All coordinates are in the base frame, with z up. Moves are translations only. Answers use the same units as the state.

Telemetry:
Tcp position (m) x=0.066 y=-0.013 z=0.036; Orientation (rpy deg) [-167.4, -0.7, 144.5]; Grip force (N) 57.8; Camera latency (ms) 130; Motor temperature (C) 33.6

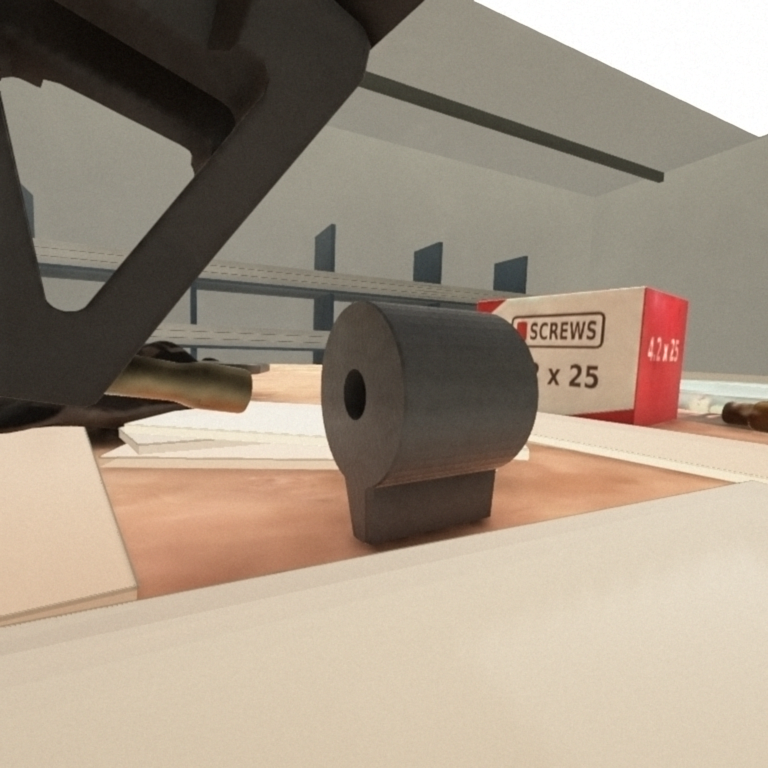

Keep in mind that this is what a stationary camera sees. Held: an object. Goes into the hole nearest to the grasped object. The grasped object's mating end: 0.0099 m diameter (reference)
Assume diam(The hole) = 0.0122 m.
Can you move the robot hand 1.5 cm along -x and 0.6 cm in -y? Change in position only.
x=-0.015 y=-0.006 z=0.000
